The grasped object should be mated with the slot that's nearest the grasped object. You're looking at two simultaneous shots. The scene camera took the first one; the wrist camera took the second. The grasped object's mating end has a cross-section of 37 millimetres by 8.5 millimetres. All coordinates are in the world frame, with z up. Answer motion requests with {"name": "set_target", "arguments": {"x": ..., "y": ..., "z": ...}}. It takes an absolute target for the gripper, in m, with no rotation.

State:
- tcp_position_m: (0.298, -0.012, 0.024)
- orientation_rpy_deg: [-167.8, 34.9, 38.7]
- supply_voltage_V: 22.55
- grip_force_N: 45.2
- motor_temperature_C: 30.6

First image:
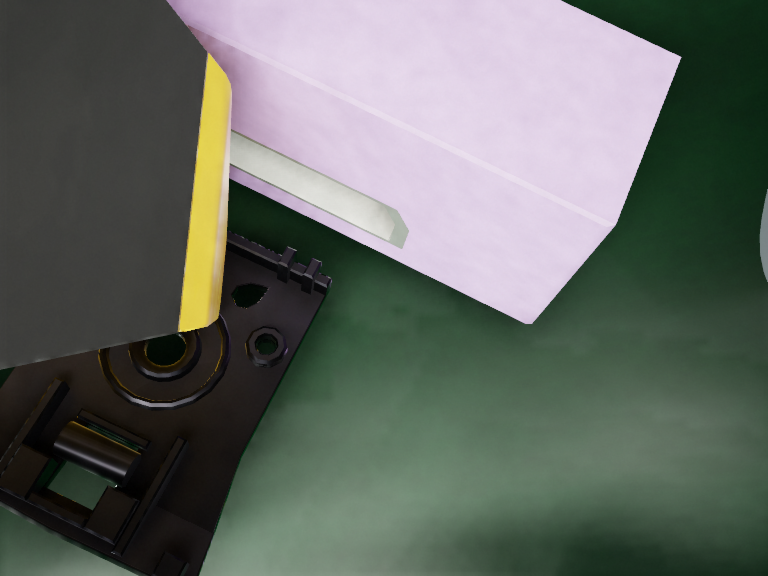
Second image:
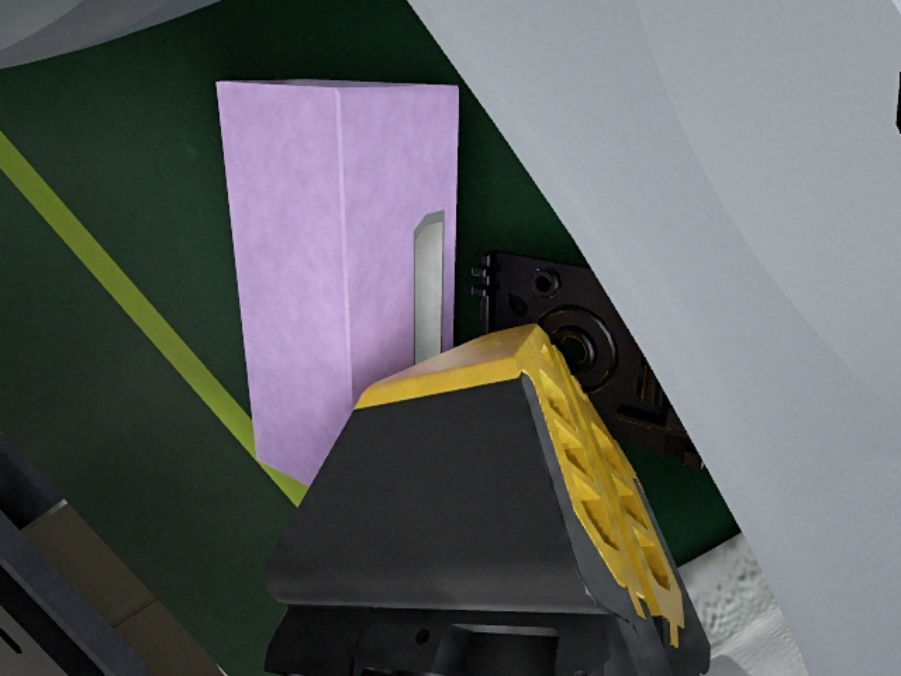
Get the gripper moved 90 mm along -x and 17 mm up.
{"name": "set_target", "arguments": {"x": 0.208, "y": -0.012, "z": 0.041}}
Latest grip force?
45.2 N
